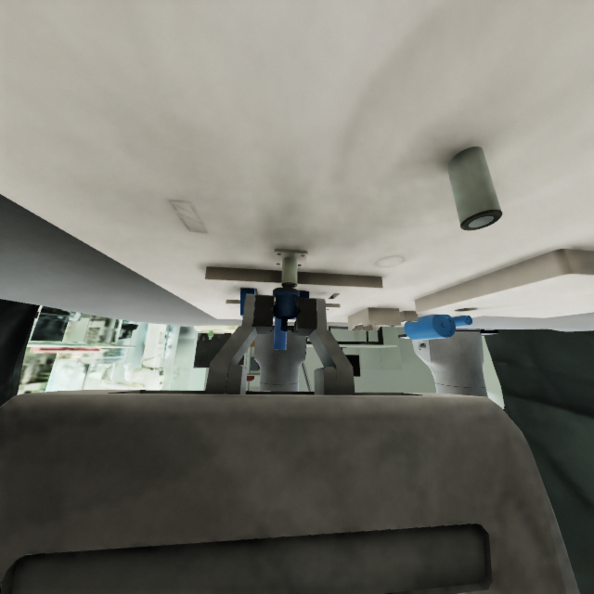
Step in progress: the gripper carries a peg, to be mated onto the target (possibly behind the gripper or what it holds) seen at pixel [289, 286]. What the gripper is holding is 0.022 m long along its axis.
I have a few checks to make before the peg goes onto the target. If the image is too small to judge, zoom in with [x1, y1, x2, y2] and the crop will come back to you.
[230, 260, 330, 360]
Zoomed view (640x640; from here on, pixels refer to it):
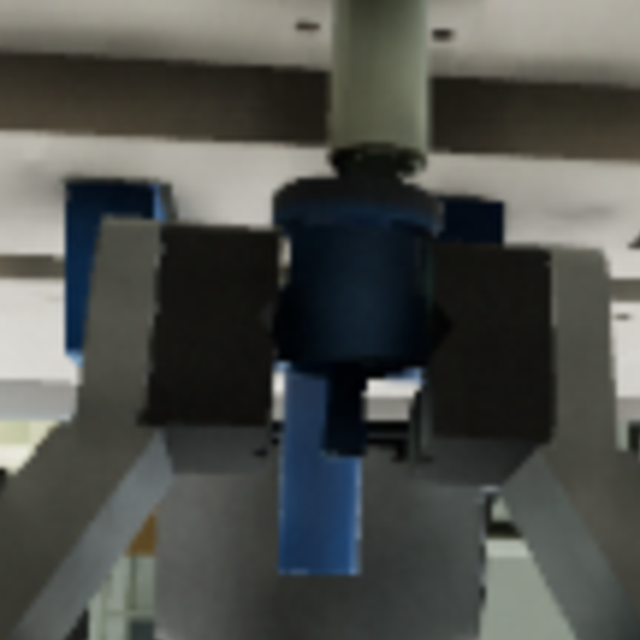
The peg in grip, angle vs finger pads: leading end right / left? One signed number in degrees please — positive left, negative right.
0
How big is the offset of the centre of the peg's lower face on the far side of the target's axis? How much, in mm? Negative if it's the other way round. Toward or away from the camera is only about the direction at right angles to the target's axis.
3.8
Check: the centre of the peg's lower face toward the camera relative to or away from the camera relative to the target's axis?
away
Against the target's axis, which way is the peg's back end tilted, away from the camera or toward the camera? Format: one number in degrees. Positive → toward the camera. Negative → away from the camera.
-2
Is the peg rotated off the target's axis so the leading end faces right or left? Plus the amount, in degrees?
right, 1°
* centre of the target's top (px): (377, 166)
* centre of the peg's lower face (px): (357, 196)
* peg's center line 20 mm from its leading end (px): (345, 431)
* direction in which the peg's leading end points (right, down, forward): [0.04, -0.97, 0.23]
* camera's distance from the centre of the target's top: 10.7 cm
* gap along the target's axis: 1.5 mm
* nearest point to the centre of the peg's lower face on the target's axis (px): (377, 184)
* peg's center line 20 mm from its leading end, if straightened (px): (351, 430)
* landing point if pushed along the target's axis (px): (357, 180)
